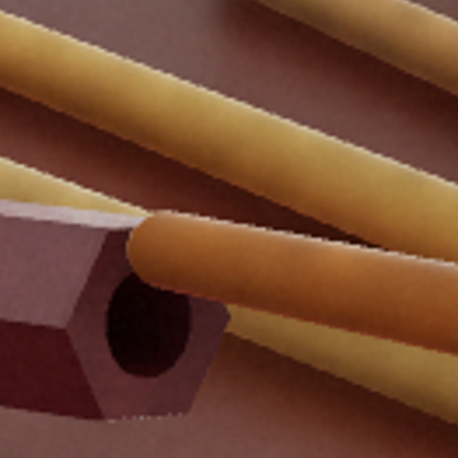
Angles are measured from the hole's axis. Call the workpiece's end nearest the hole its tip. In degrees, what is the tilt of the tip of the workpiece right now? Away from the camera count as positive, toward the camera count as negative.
+3°

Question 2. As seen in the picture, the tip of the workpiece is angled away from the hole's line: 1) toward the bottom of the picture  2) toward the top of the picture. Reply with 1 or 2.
2

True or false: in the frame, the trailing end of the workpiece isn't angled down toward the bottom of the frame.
False

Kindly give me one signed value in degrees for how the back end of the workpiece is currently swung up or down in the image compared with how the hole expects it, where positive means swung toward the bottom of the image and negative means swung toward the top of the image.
+3°

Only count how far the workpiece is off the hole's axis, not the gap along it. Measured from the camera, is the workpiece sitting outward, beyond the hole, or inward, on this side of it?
Inward

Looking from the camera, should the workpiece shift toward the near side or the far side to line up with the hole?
Far side

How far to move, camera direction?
3 mm away from the camera.

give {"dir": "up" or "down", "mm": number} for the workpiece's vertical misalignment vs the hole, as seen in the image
{"dir": "up", "mm": 4}

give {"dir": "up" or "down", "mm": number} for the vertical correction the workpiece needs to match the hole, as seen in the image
{"dir": "down", "mm": 4}

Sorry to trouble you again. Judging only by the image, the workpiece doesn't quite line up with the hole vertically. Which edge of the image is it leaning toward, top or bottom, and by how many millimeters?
Top, 4 mm
